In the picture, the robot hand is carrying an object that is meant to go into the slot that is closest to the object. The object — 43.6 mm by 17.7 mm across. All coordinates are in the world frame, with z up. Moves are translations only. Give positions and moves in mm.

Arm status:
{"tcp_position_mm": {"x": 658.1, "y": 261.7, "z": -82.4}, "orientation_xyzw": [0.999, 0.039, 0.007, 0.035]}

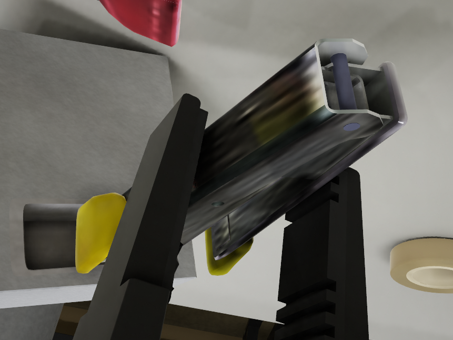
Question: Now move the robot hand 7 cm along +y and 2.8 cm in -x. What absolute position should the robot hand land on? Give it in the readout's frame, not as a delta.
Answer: {"x": 630.1, "y": 331.7, "z": -82.4}
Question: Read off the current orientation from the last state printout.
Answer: [0.999, 0.039, 0.007, 0.035]
